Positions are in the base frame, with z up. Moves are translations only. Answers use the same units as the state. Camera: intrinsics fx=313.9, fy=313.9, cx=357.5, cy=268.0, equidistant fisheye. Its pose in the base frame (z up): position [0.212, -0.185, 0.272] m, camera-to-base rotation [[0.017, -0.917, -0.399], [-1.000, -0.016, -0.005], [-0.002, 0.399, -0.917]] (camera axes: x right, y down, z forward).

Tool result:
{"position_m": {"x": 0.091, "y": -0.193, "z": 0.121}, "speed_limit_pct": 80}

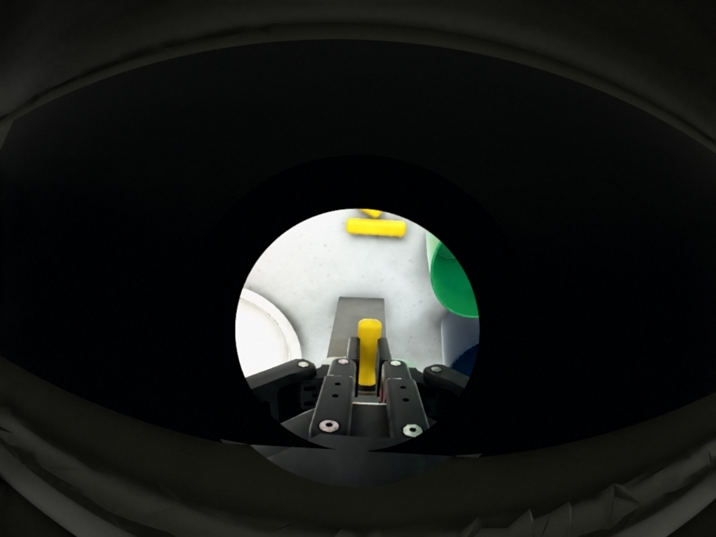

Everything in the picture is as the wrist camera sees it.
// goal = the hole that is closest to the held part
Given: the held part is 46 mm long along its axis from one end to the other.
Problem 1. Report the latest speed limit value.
80%

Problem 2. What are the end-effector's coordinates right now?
{"x": 0.091, "y": -0.193, "z": 0.121}

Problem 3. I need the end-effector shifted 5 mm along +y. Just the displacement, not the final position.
{"x": 0.000, "y": 0.005, "z": 0.000}
